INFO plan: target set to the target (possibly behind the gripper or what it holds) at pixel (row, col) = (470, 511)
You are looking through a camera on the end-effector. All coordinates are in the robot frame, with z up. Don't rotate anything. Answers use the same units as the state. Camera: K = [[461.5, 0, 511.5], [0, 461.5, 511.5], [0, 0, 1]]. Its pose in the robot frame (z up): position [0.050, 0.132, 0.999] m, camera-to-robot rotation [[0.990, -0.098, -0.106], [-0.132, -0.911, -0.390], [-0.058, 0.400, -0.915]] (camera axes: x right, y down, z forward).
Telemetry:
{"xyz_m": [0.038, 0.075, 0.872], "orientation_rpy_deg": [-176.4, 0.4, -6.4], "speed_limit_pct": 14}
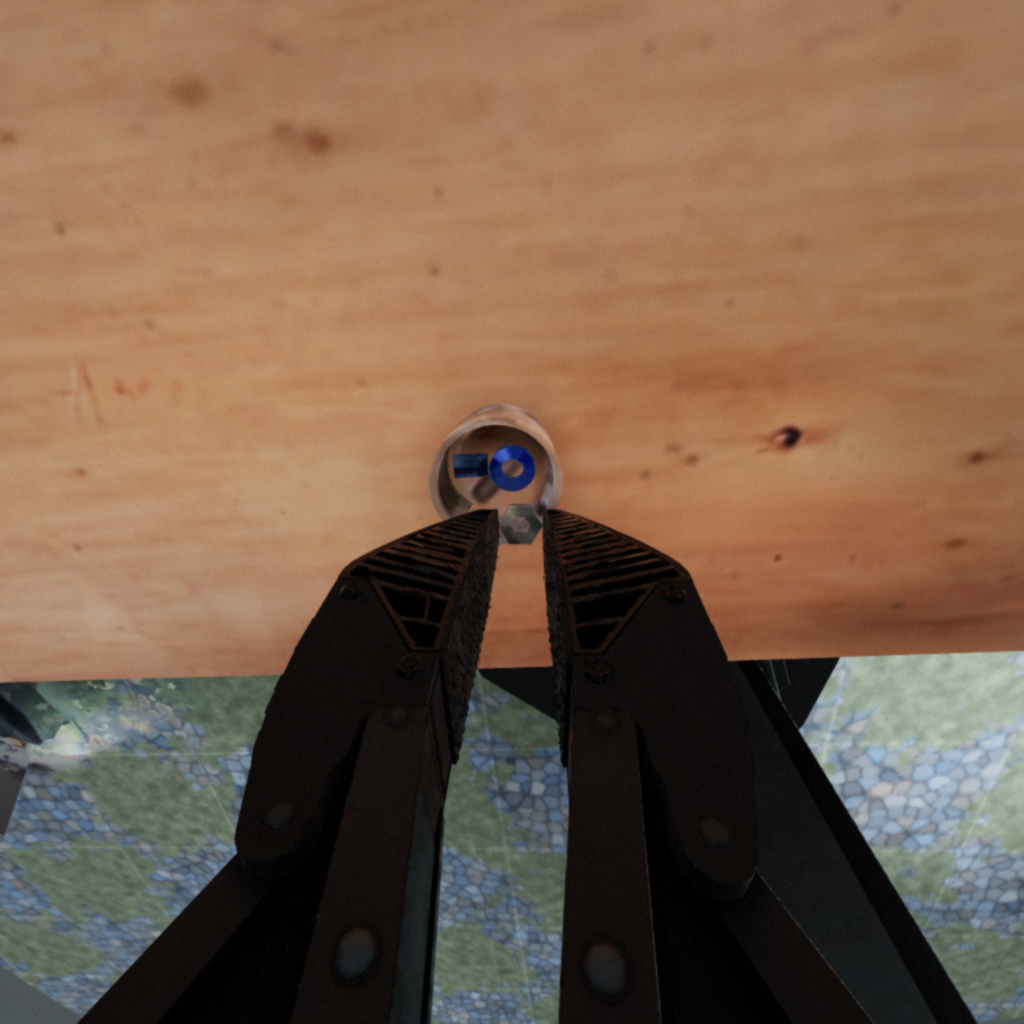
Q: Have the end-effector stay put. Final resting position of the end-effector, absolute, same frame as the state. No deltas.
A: [0.038, 0.075, 0.872]
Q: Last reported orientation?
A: [-176.4, 0.4, -6.4]
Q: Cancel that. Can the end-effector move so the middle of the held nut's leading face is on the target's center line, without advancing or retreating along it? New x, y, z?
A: [0.035, 0.084, 0.872]
